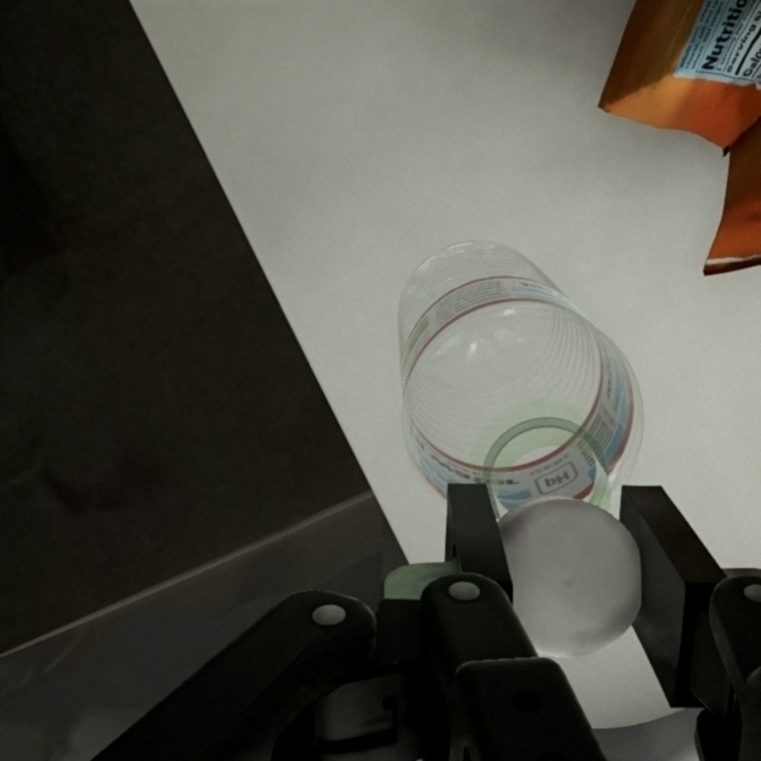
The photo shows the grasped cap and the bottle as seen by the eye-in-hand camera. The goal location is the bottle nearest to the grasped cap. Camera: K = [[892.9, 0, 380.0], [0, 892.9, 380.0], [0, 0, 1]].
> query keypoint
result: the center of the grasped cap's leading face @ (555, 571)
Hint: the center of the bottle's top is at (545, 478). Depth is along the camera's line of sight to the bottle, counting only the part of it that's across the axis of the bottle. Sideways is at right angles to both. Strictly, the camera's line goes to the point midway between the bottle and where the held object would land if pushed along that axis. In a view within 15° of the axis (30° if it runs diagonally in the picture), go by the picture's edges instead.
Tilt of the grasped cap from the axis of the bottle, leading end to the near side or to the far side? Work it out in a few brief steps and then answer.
Leading end at (555, 571)
10 mm back along its center line: (566, 577)
If it were straight, that would be at (565, 600)
The difference has a component of 19.0 px to the near side
At about 5.25 px/mm, that's 19.0 / 5.25 = 3.6 mm
Its rear end leans asin(3.6 / 10) = 21° that way, so its leading end points to the far side
Answer: Far side
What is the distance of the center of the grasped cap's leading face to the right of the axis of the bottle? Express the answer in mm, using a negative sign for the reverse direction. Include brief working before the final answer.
Leading end at (555, 571), bottle at (545, 478)
Gap along the axis ≈ 39.2 mm
Pushed straight on, it lands at (524, 485)
Its miss has a component of 21.6 px left
Scale that way ≈ 4.54 px/mm
Offset = 21.6 / 4.54 = 4.8 mm
Answer: -4.8
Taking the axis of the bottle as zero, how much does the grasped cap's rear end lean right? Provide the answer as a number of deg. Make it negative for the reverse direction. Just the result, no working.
+9
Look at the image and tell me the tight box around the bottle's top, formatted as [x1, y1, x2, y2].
[482, 419, 609, 536]
